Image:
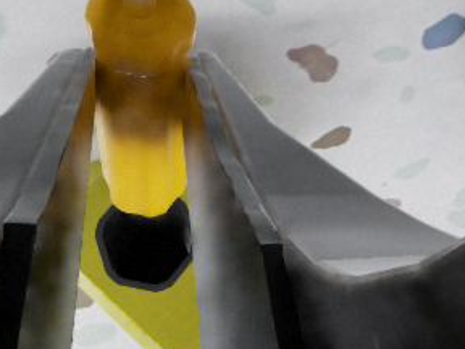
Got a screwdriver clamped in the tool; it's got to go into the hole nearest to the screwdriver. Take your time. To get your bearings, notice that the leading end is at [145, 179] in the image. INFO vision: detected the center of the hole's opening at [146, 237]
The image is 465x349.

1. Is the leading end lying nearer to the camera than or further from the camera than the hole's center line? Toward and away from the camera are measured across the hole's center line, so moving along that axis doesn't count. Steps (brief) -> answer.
Leading end at [145, 179], hole at [146, 237]
Gap along the axis ≈ 33.9 mm
Pushed straight in, it lands at [154, 222]
Its miss has a component of 12.3 px further from the camera
Scale that way ≈ 4.12 px/mm
Offset = 12.3 / 4.12 = 3.0 mm
Final answer: Further
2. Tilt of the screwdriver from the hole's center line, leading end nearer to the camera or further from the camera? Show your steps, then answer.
If it were straight, the screwdriver would be seen about 18° from end-on
It's seen about 22° from end-on
Its rear end leans 22 - 18 = 4° further from the camera, so its leading end points nearer to the camera
Final answer: Nearer
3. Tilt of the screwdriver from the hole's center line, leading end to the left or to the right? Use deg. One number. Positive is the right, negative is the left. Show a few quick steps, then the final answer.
Leading end at [145, 179]
50 mm back along its center line: [142, 64]
If it were straight, that would be at [124, 83]
The difference has a component of 22.4 px to the right
At about 6.04 px/mm, that's 22.4 / 6.04 = 3.7 mm
Its rear end leans asin(3.7 / 50) = 4° that way, so its leading end points to the left
Final answer: -4
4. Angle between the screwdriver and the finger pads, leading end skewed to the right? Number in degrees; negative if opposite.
1
